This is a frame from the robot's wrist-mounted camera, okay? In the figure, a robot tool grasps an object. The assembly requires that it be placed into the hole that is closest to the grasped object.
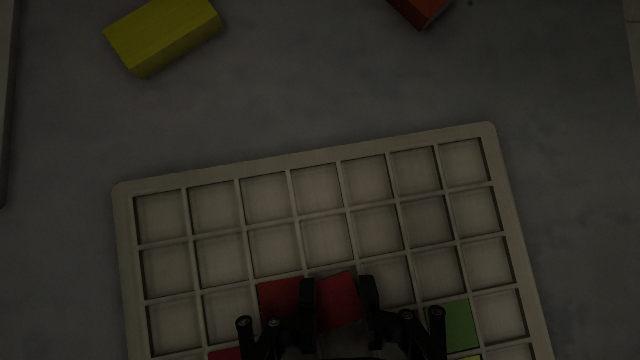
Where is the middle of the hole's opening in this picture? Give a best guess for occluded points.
(336, 294)
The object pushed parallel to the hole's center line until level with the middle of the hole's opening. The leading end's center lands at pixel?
(334, 298)
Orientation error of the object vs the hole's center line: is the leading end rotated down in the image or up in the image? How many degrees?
5 degrees up
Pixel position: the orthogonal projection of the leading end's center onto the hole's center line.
(337, 295)
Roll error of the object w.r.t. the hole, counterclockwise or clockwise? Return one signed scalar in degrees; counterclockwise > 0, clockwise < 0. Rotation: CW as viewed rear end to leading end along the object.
9
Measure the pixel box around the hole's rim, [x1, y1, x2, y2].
[308, 264, 365, 324]
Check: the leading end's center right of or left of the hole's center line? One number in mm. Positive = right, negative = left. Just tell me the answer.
-1.4
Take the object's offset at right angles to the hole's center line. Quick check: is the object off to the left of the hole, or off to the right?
It's off to the left.
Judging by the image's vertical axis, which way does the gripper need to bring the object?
Up
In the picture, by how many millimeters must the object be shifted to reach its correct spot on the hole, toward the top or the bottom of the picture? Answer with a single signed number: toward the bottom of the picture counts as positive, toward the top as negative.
-2.3 mm
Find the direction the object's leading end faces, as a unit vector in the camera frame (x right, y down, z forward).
[0.00, 0.04, 1.00]
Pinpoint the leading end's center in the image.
(334, 300)
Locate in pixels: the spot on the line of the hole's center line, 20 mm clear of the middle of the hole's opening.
(340, 303)
